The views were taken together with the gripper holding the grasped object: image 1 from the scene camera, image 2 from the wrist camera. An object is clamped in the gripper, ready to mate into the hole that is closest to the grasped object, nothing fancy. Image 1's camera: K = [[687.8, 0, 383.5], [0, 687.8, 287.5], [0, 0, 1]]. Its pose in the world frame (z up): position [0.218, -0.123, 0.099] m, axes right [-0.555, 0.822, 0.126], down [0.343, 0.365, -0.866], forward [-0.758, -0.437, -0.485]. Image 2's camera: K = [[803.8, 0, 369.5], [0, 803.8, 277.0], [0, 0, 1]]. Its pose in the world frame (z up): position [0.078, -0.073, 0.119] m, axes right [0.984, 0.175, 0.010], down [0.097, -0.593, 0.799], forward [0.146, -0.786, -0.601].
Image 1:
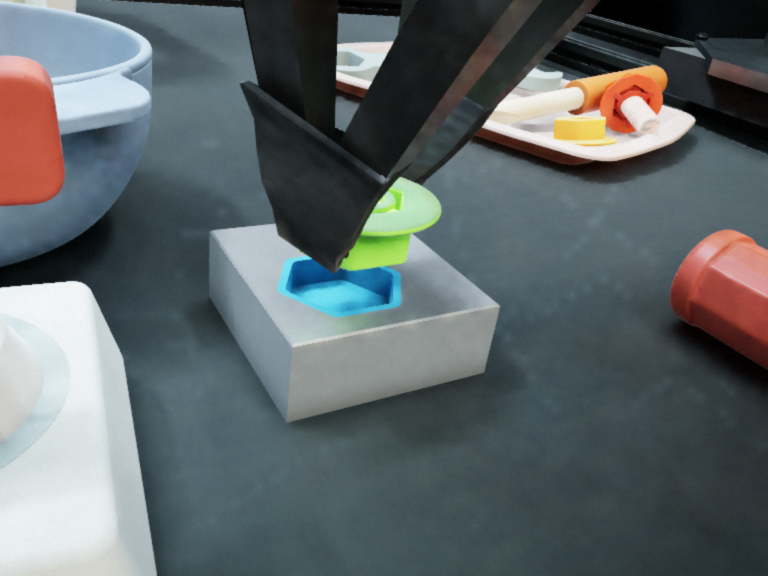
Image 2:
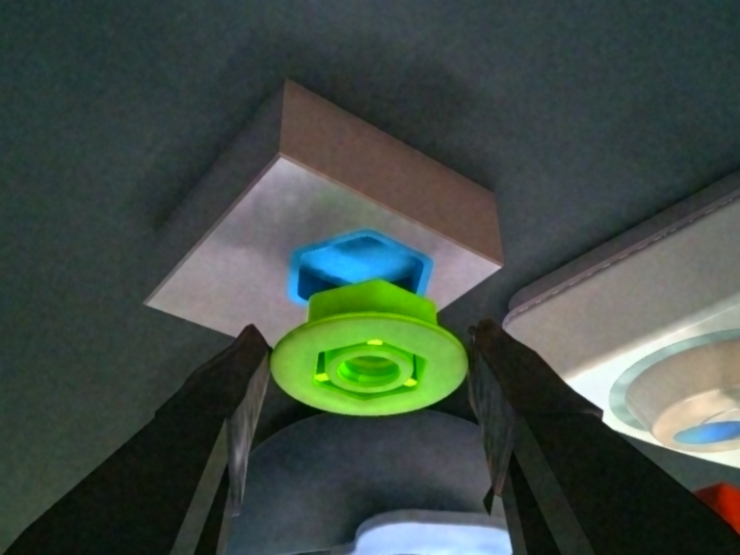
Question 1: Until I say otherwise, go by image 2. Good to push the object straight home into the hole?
Not yet. Move the object 2 mm left and 3 mm farther from the camera. Then guide it straight in.
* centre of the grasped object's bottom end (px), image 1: (352, 244)
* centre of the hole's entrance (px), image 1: (341, 281)
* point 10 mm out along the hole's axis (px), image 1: (345, 243)
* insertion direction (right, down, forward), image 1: [-0.13, 0.87, 0.48]
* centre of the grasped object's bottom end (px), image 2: (369, 318)
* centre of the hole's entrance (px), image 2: (359, 279)
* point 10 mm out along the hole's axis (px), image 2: (359, 320)
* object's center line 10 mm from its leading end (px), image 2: (369, 363)
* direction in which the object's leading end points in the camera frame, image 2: [0.00, -0.81, 0.59]
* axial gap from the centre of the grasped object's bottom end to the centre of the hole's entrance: 11 mm
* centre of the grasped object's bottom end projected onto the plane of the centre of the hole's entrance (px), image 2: (368, 271)
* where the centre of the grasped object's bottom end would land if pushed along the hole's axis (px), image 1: (347, 288)
